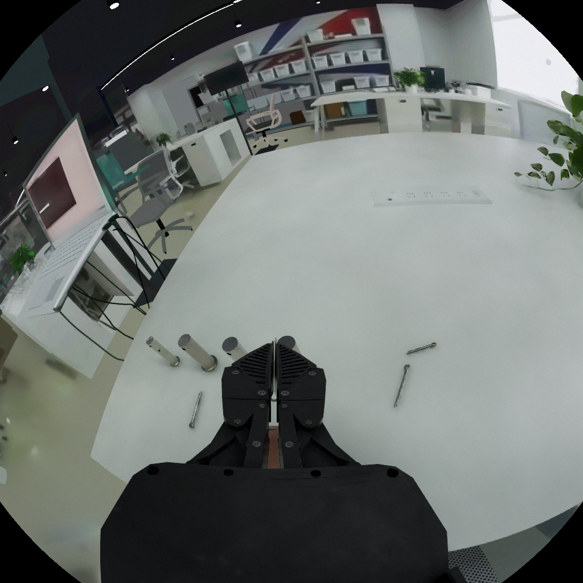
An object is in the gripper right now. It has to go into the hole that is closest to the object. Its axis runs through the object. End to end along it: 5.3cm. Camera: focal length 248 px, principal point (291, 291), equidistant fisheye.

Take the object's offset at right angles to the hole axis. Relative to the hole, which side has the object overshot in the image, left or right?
Right
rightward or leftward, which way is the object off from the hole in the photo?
rightward
